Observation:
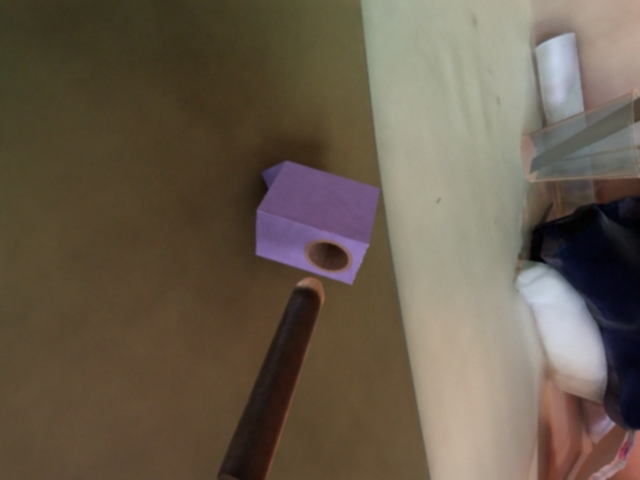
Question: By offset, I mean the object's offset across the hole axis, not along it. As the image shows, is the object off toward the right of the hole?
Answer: No
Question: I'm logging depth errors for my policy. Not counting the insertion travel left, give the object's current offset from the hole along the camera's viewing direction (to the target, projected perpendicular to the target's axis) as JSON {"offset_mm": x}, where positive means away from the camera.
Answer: {"offset_mm": -5.4}
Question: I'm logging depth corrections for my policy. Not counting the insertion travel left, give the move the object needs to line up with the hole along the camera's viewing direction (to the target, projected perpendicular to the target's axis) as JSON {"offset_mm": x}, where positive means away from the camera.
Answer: {"offset_mm": 5.4}
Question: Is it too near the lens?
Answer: Yes
